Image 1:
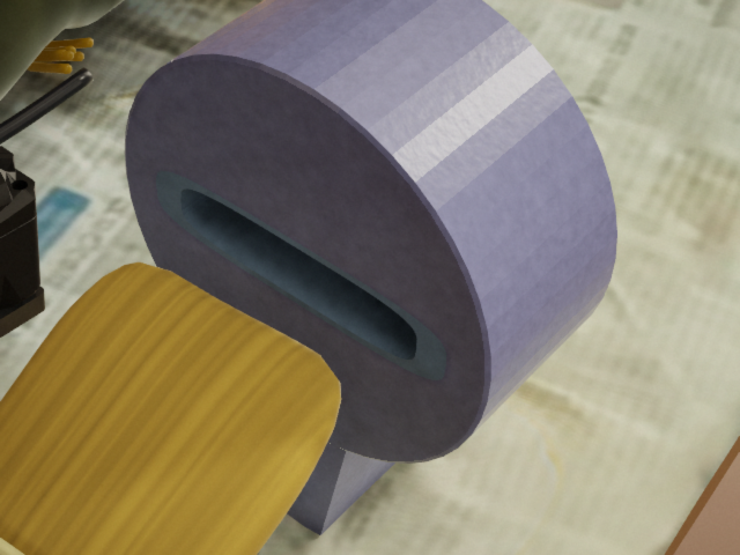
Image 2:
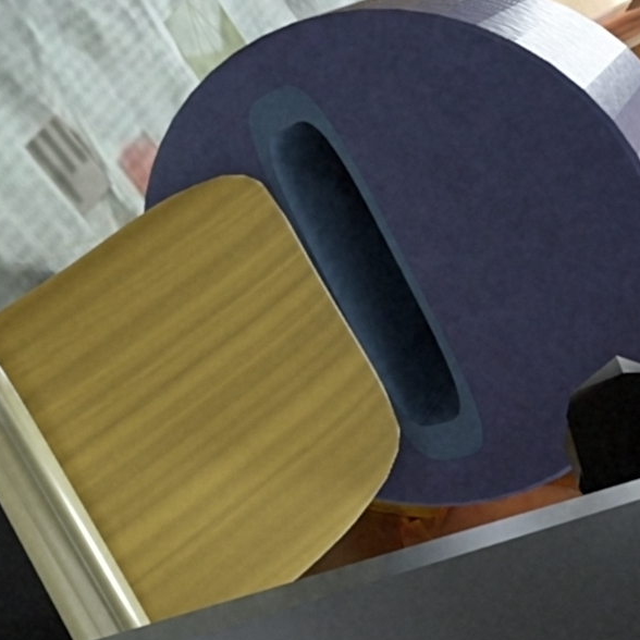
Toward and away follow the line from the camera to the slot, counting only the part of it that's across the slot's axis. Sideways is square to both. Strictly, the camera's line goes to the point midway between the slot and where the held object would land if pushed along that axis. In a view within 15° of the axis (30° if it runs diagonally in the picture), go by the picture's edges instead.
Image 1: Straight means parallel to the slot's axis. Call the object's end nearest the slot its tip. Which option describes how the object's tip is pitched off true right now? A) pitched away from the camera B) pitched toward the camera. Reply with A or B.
B
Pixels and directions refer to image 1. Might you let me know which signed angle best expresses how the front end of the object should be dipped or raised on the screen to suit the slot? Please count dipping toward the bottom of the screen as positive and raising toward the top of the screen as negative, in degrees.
+14°
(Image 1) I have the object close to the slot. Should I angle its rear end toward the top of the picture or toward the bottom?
Top
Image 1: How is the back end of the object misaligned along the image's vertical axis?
Tilted down
